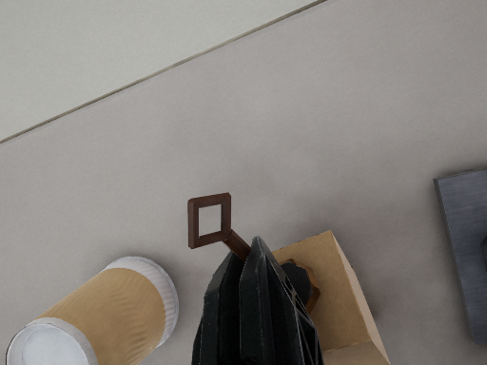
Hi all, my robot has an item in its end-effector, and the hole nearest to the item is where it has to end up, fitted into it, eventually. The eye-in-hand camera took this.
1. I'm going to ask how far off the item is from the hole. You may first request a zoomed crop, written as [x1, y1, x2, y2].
[150, 140, 370, 360]
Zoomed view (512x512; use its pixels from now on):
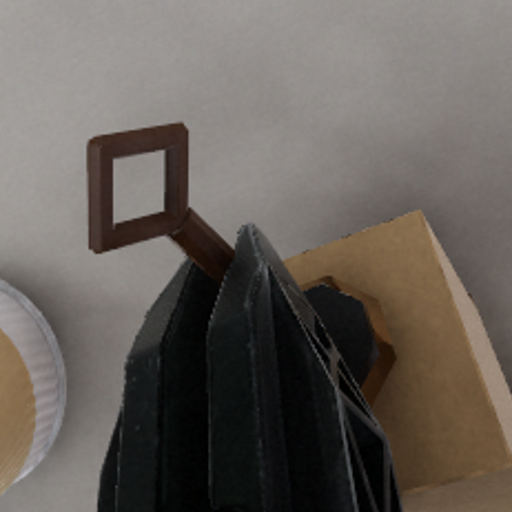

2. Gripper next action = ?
Swing the item's tail end 5° right and 6° down in the image, pivoting on its leading end. Then guide it straight in.

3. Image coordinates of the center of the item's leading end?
(316, 352)

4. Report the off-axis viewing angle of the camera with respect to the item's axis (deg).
35°

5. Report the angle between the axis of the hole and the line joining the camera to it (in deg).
28°

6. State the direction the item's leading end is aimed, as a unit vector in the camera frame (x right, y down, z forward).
[0.52, 0.62, 0.59]

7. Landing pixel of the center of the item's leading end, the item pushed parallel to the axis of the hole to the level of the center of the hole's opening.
(323, 359)
